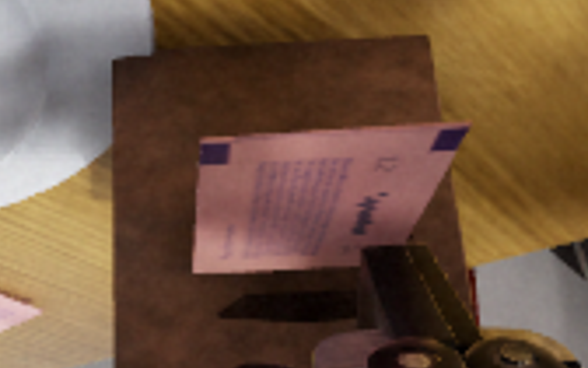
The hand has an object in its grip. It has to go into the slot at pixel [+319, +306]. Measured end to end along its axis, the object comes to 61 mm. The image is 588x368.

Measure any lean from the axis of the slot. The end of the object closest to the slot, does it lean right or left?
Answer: It leans left.
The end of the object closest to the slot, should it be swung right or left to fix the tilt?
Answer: It should be swung right.
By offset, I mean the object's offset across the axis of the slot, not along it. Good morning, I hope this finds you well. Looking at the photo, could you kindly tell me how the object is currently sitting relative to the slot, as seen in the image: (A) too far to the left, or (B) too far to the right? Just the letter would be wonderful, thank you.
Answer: A
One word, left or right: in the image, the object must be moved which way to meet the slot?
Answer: right
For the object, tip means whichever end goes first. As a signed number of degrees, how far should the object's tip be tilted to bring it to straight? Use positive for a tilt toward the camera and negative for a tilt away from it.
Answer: +5°
